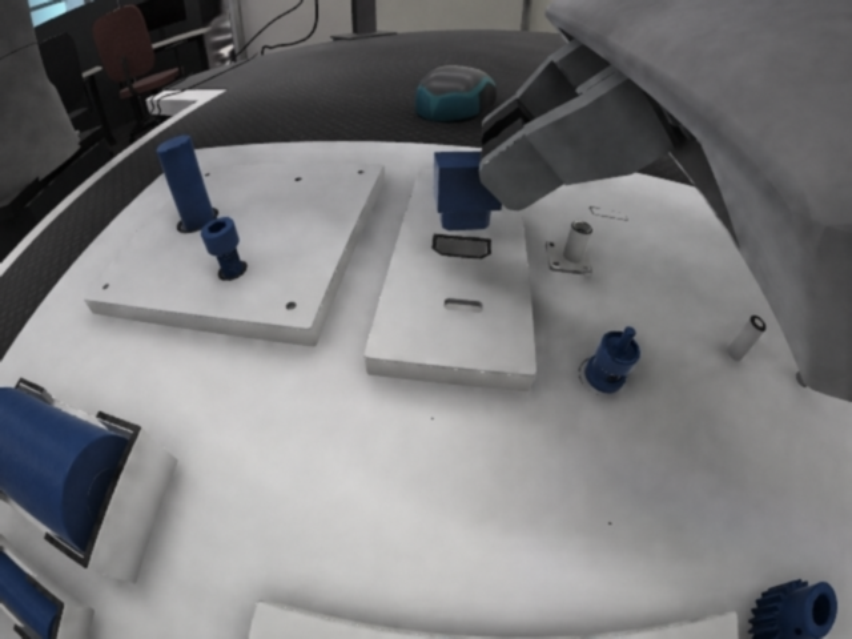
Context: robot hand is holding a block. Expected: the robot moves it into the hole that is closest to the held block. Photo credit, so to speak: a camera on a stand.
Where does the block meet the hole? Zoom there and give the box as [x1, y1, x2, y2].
[390, 140, 530, 280]
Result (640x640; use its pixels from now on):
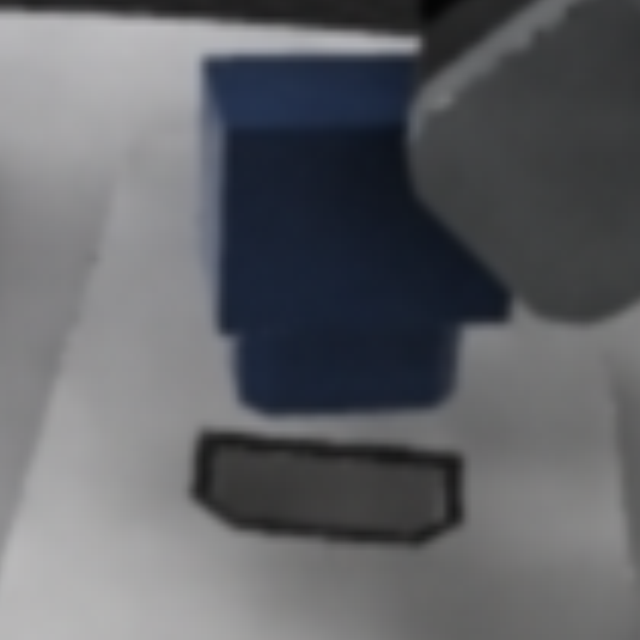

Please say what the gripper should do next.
Turn the block 14° clockwise, as seen from its rear end. Then slide it straight in.

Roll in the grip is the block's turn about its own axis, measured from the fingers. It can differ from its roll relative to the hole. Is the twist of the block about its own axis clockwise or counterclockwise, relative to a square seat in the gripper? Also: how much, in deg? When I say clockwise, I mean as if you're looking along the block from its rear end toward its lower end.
14° counterclockwise

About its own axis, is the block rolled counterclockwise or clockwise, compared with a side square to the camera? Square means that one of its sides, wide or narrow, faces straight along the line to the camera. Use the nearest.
counterclockwise

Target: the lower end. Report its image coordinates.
(343, 384)

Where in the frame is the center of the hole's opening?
(329, 488)

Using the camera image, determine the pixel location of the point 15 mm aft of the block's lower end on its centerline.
(356, 211)

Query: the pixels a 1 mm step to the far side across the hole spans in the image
7.7

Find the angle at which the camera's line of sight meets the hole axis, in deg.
53

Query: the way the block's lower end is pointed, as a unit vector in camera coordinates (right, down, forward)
[0.00, 0.66, 0.75]

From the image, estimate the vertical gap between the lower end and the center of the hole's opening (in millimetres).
9.7

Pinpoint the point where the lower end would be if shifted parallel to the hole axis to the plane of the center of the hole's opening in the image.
(333, 486)

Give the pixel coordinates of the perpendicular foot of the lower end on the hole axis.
(338, 386)
